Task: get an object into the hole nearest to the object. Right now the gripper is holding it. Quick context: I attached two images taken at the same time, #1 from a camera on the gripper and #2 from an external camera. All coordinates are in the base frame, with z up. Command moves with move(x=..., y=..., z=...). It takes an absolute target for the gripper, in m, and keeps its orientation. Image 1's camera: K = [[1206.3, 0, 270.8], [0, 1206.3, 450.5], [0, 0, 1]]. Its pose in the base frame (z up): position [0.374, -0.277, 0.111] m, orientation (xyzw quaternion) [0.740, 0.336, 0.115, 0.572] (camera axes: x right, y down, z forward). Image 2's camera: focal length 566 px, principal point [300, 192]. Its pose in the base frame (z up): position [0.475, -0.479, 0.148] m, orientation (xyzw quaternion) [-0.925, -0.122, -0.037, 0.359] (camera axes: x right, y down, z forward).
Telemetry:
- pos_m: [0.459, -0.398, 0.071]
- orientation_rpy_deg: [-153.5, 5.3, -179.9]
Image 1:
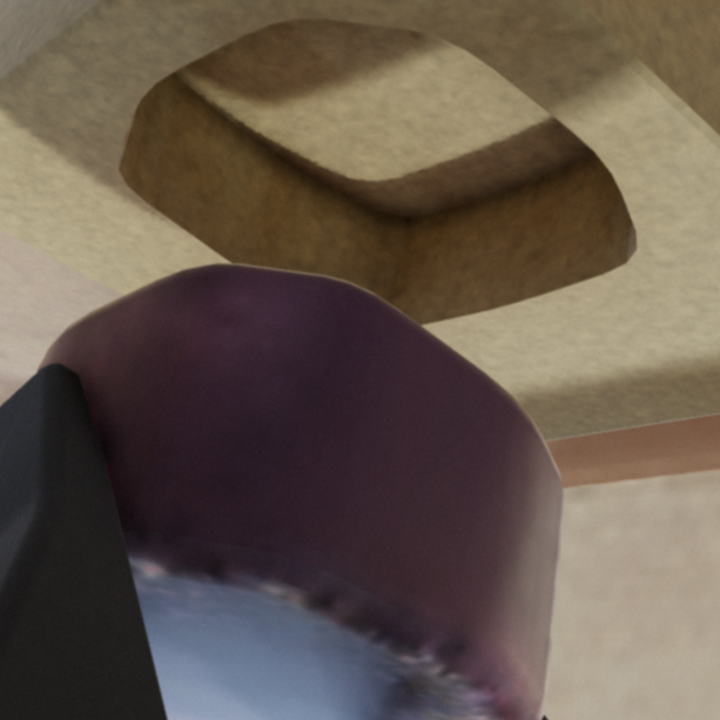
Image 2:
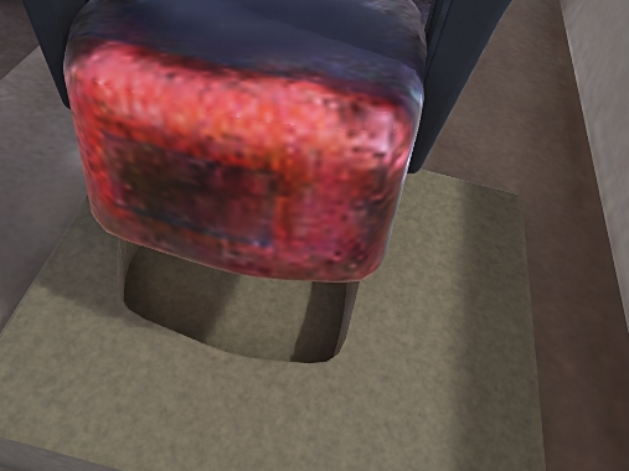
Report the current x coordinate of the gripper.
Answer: 0.459
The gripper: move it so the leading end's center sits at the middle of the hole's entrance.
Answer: move(x=0.459, y=-0.392, z=0.039)
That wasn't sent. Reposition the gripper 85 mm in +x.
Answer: move(x=0.544, y=-0.398, z=0.071)
